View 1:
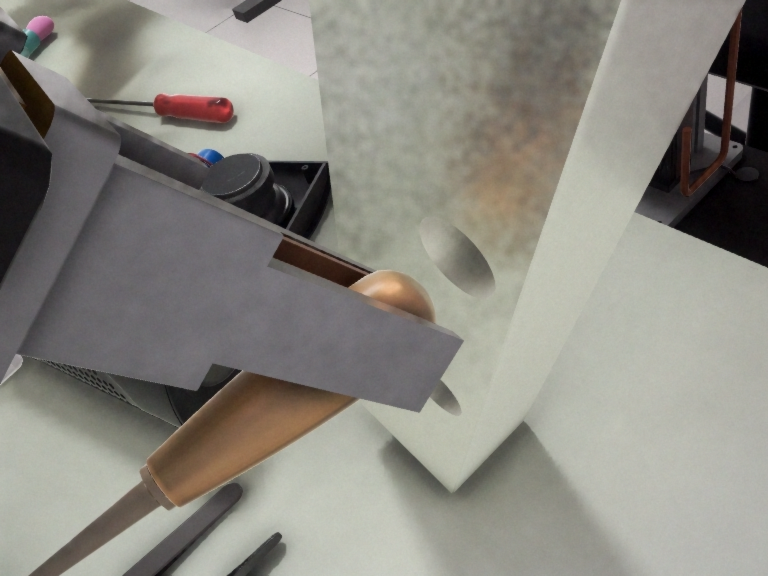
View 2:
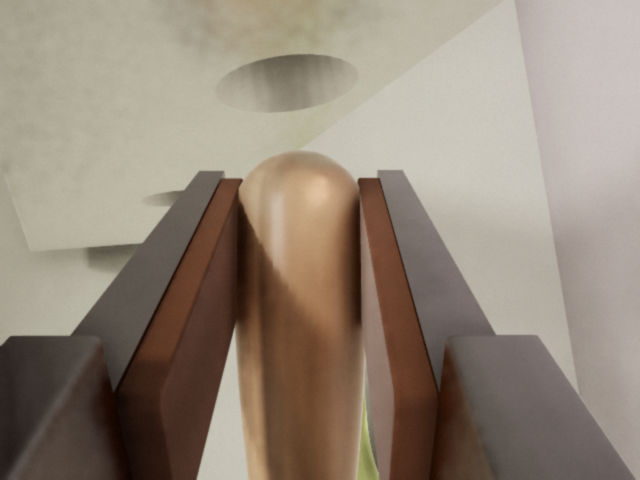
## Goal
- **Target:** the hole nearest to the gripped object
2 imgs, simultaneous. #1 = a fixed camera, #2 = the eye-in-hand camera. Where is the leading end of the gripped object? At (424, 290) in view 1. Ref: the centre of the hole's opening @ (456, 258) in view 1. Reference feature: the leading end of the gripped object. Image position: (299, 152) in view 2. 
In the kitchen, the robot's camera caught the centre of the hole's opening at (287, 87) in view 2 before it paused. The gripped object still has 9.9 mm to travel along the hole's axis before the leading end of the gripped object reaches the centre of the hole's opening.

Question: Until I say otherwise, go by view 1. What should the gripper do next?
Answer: Tilt the gripped object's rear end 5° toward the bottom of the picture and 6° to the near side, pivoting on its leading end. Then guide it straight in.
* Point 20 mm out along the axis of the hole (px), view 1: (385, 321)
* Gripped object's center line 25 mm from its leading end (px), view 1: (323, 366)
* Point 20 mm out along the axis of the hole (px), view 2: (305, 221)
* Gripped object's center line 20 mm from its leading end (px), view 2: (299, 290)
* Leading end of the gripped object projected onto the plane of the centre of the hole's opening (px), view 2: (291, 87)
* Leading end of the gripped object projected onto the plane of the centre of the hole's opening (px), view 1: (458, 260)
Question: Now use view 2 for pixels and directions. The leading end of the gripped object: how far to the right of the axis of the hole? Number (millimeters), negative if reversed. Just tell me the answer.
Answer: 1
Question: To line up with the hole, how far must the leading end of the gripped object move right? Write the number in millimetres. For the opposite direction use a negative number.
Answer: -1
